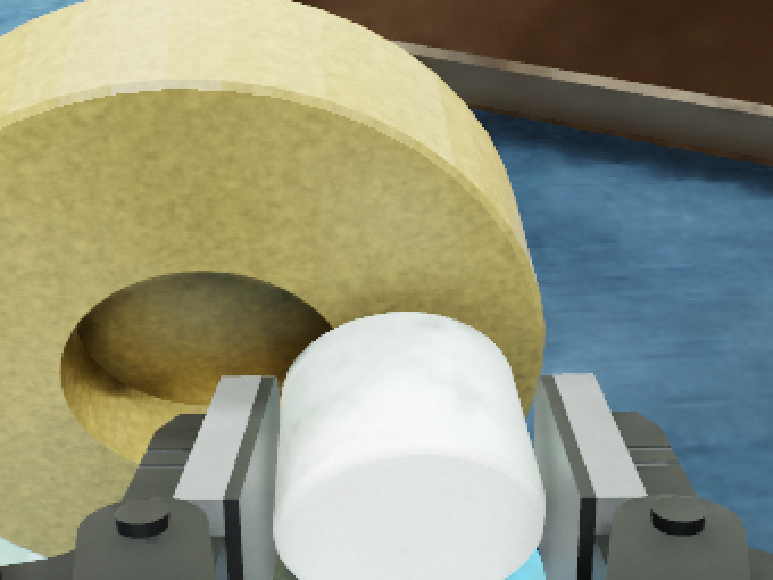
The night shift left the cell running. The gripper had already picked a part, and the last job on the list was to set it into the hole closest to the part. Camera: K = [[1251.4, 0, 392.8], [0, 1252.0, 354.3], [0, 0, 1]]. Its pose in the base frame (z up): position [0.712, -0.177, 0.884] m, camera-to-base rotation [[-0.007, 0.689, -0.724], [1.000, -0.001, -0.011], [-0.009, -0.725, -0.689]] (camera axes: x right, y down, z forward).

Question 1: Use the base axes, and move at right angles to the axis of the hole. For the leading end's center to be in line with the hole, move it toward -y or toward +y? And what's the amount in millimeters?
25.3 mm -y

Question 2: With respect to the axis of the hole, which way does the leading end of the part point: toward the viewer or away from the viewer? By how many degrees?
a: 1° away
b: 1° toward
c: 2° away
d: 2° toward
d

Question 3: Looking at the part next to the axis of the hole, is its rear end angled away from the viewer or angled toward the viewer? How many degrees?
2° away

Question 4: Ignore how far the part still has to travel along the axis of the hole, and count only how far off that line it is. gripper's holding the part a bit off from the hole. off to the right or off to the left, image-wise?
to the right

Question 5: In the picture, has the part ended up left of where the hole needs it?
No

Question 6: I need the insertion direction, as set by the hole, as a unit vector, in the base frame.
[-1.00, -0.09, 0.00]

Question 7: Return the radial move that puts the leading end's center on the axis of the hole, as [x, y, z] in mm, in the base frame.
[2.3, -25.3, 1.3]

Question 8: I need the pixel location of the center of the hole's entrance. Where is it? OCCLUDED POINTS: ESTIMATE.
(206,381)

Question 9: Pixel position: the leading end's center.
(397,392)

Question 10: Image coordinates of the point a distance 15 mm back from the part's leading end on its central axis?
(406,480)

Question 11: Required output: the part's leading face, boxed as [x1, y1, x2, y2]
[281, 309, 512, 465]

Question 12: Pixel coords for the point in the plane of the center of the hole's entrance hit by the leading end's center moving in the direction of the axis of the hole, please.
(395,376)
